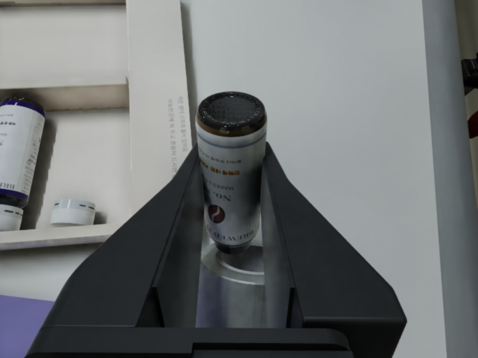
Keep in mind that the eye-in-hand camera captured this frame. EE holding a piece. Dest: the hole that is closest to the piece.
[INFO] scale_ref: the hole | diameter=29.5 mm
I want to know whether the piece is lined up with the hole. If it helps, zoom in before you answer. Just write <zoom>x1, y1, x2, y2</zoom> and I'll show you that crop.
<zoom>120, 80, 350, 310</zoom>
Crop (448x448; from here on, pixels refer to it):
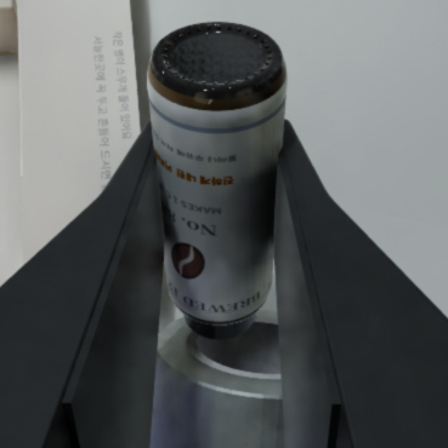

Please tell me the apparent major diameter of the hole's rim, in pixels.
129 px

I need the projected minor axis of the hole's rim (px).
51 px

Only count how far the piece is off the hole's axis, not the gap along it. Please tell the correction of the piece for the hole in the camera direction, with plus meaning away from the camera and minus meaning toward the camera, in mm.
-5.9 mm

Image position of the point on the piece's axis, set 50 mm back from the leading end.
(218, 146)

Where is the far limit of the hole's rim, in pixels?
(260, 322)

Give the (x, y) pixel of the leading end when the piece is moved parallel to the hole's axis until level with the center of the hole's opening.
(218, 332)

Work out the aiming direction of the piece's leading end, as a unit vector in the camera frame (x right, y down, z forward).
[-0.01, 0.73, 0.69]

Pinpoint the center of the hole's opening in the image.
(260, 345)

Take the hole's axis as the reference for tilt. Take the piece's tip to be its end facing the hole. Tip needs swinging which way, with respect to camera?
Toward the camera.

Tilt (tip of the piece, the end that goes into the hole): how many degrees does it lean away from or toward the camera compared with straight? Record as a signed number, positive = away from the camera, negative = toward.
34°

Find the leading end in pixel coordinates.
(219, 308)
